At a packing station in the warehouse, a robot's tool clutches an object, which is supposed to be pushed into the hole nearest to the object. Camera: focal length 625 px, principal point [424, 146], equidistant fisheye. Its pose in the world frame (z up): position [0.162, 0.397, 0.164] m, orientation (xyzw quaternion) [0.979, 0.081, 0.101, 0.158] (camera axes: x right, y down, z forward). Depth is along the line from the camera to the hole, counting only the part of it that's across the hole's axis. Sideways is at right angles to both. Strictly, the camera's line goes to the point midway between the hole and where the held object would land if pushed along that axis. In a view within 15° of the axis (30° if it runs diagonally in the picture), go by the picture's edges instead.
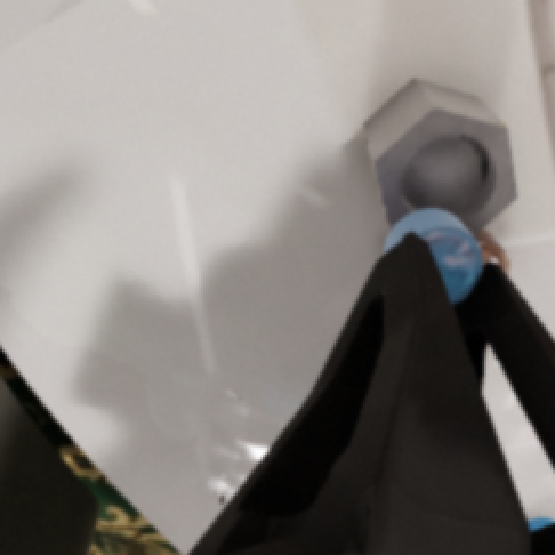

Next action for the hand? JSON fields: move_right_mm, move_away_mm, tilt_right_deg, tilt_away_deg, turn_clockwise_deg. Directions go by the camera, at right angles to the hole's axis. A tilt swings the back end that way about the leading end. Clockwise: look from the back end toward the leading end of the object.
{"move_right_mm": 10.9, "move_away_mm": -7.8, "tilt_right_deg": -5, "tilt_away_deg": 0, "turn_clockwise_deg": 0}
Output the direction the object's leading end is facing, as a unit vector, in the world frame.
[-0.07, -0.05, -1.00]
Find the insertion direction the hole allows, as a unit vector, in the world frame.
[0.00, 0.00, -1.00]
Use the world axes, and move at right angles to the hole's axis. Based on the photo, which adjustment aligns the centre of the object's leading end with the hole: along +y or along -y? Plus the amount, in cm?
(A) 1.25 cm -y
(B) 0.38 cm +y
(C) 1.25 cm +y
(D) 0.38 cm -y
C
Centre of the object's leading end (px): [425, 246]
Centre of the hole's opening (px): [448, 180]
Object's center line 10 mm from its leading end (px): [437, 266]
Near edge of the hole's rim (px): [430, 137]
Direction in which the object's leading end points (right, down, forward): [-0.25, -0.28, 0.93]
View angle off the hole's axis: 25°
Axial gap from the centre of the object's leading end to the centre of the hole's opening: 1.01 cm
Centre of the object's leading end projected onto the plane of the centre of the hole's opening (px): [418, 226]
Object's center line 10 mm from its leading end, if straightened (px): [434, 268]
